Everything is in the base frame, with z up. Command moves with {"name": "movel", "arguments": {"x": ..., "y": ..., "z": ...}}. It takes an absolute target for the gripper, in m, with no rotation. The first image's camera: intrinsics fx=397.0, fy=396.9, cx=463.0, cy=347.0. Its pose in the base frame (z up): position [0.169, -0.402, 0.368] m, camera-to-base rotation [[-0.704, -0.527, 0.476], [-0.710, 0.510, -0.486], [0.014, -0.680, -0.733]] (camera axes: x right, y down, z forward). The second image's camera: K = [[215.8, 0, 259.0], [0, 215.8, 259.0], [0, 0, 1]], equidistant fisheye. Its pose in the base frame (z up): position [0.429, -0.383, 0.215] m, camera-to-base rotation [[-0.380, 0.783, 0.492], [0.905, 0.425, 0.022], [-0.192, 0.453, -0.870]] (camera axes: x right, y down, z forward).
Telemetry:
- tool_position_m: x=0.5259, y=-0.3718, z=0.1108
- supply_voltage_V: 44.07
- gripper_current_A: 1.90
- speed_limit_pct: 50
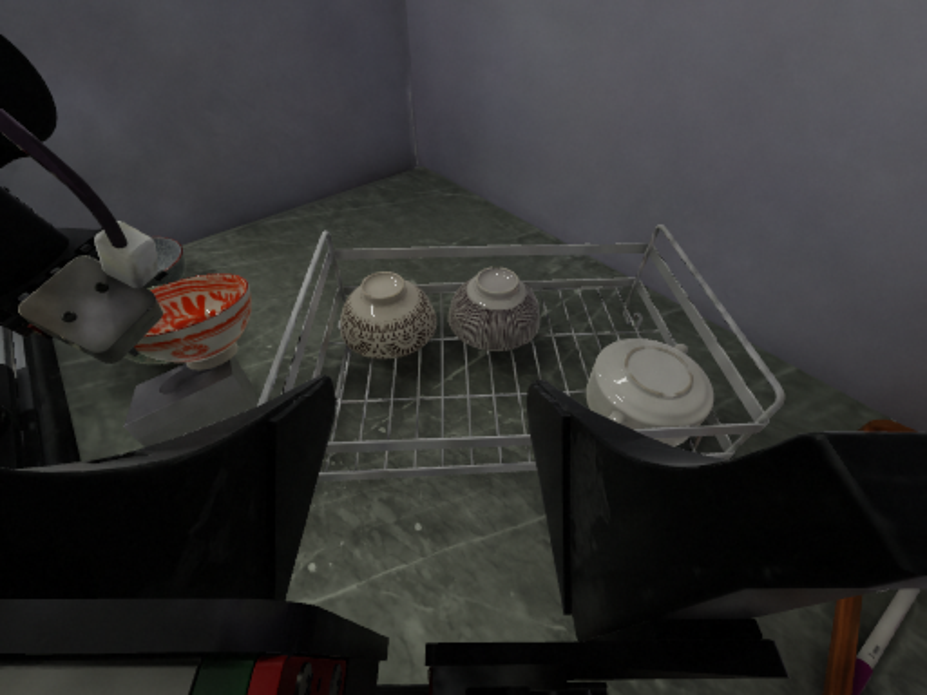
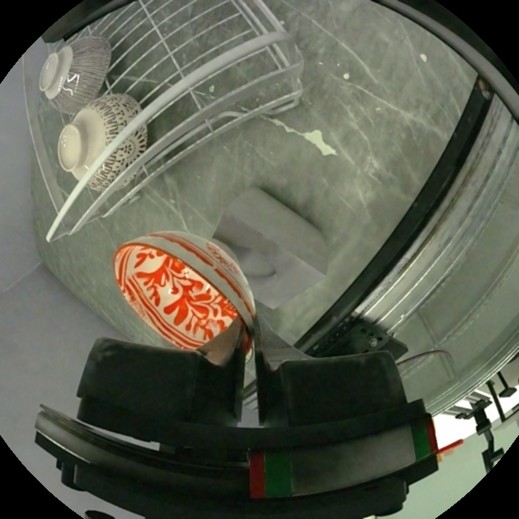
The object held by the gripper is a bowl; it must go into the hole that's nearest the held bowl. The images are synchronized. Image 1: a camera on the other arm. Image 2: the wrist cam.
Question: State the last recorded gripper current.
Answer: 1.90 A

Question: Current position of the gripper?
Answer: x=0.5259, y=-0.3718, z=0.1108

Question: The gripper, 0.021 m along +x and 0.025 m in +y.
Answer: {"name": "movel", "arguments": {"x": 0.5469, "y": -0.3468, "z": 0.1108}}
